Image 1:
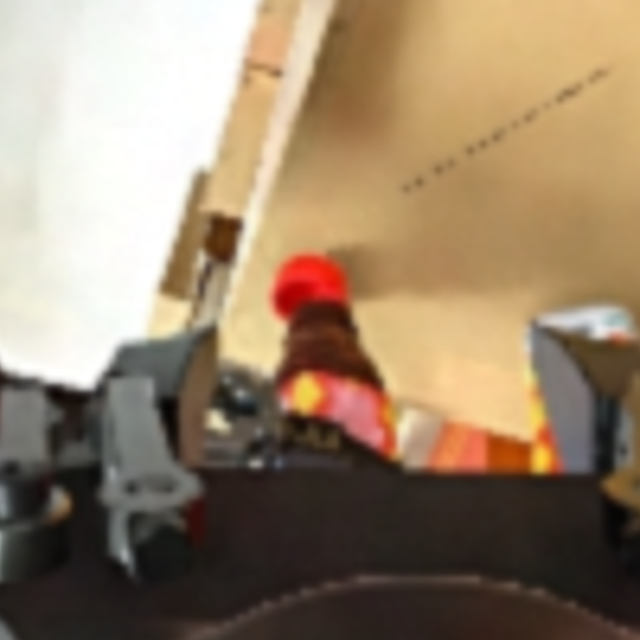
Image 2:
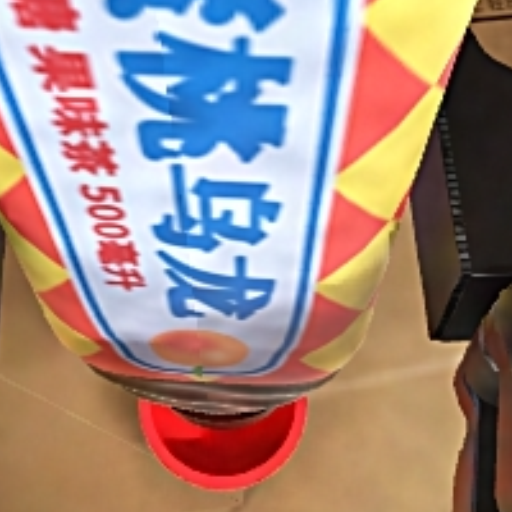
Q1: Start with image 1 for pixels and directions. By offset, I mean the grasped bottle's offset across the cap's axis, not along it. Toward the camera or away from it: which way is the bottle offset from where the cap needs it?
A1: Away
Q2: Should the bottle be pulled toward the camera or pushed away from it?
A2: pulled
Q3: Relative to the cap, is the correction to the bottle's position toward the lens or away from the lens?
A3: Toward the lens
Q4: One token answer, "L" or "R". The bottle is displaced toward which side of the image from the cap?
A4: R
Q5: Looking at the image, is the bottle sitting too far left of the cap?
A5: No
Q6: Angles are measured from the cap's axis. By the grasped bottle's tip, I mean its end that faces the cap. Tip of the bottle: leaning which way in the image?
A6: Left
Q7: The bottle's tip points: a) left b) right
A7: a
